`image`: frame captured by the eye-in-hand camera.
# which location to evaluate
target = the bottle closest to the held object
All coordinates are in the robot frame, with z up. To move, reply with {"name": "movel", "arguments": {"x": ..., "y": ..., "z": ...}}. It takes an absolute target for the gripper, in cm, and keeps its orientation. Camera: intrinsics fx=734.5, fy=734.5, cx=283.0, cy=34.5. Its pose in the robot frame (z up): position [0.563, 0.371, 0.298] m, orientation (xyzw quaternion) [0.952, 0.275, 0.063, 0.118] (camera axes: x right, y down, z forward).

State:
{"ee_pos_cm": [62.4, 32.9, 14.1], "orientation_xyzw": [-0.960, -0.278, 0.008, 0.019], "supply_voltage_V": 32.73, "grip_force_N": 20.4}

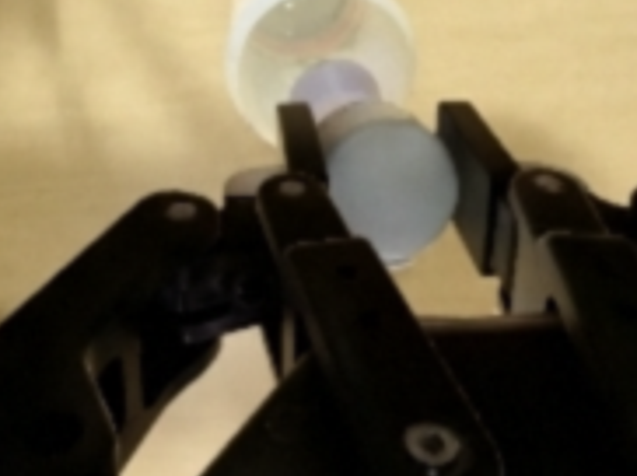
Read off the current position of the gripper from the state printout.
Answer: [62.4, 32.9, 14.1]
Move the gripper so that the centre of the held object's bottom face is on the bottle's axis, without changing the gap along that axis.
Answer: {"name": "movel", "arguments": {"x": 62.3, "y": 32.7, "z": 14.1}}
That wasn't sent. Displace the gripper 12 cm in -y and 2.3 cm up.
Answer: {"name": "movel", "arguments": {"x": 62.4, "y": 20.9, "z": 16.4}}
